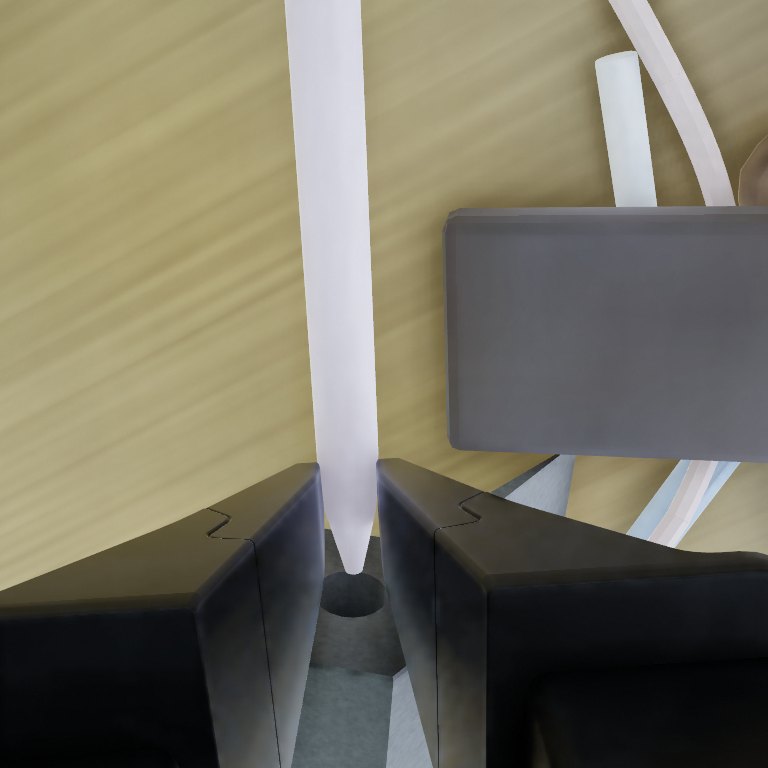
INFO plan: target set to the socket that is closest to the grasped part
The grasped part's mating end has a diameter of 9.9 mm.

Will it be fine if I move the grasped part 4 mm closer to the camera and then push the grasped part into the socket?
No. Swing the grasped part's tail end 5.3° right, pivoting on its leading end. Then make that move, and push it straight in.
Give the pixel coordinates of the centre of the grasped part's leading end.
(353, 569)
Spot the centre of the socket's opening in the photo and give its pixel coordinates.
(350, 593)
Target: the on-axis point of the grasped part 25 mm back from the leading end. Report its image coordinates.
(347, 439)
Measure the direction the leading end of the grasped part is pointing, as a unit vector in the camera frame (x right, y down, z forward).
[0.03, 0.92, 0.39]
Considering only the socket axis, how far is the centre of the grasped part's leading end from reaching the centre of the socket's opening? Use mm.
2 mm
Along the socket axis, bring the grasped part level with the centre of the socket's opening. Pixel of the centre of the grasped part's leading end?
(353, 580)
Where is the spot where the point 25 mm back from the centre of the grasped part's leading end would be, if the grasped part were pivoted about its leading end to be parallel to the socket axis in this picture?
(361, 441)
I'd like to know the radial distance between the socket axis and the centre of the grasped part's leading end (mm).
4
